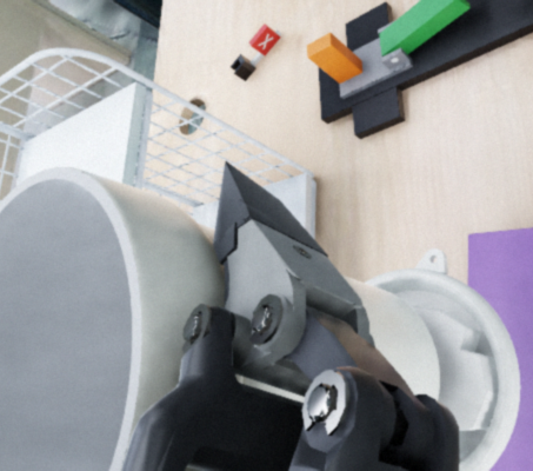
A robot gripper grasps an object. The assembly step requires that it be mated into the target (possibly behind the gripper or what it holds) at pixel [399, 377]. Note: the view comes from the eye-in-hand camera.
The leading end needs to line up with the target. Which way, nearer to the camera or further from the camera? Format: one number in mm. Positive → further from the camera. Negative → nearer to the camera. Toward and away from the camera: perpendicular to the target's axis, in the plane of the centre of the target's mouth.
-10
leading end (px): (362,373)
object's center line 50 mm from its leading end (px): (278,372)
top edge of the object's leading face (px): (370,288)
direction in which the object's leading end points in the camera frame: [0.62, 0.19, 0.76]
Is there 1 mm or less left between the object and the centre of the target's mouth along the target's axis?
no
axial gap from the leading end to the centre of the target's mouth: 13 mm
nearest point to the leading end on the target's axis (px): (383,375)
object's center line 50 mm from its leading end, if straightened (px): (279,360)
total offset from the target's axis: 10 mm
